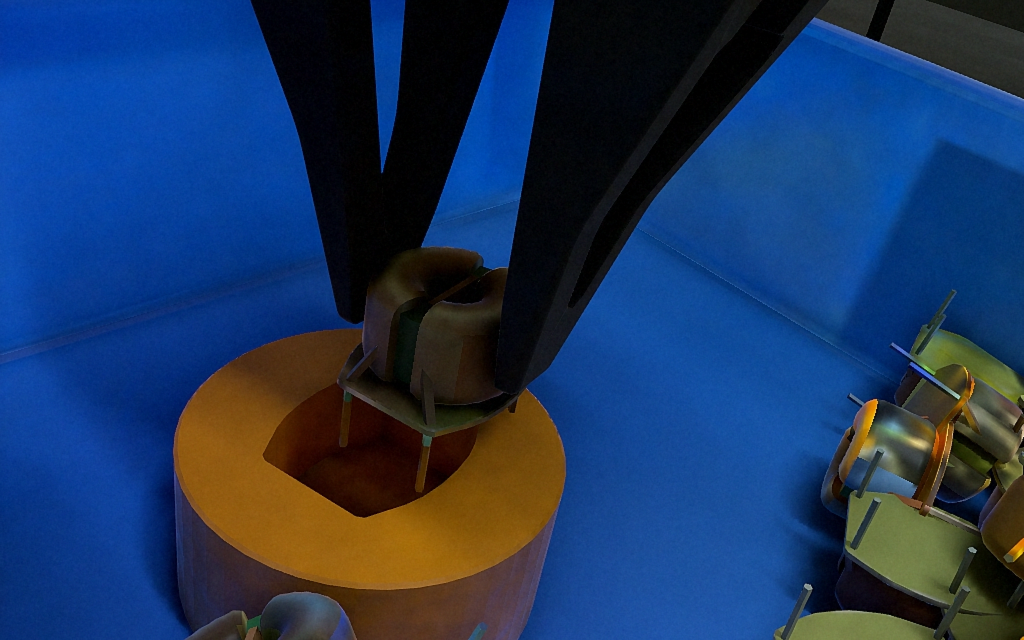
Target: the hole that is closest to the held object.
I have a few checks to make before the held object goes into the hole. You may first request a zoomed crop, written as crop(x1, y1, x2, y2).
crop(60, 30, 670, 640)
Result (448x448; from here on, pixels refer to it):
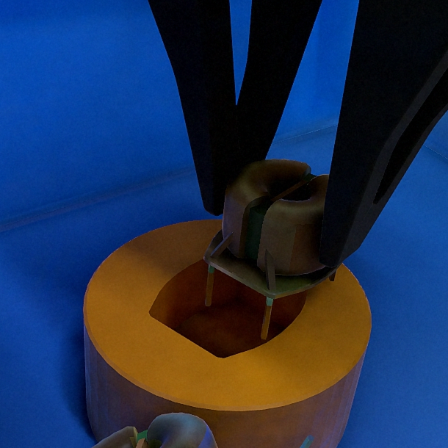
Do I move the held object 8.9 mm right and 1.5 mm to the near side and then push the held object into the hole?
Not yet. That move goes the wrong way. Shift the held object 8.9 mm left and 1.5 mm to the near side. Then guide it straight in.
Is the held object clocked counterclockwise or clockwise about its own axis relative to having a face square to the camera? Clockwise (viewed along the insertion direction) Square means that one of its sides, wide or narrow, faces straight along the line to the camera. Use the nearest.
Clockwise
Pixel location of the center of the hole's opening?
(233, 297)
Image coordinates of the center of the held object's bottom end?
(272, 291)
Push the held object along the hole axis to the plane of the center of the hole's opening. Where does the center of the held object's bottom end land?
(271, 298)
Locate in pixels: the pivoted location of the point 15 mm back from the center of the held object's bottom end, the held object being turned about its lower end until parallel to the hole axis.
(280, 240)
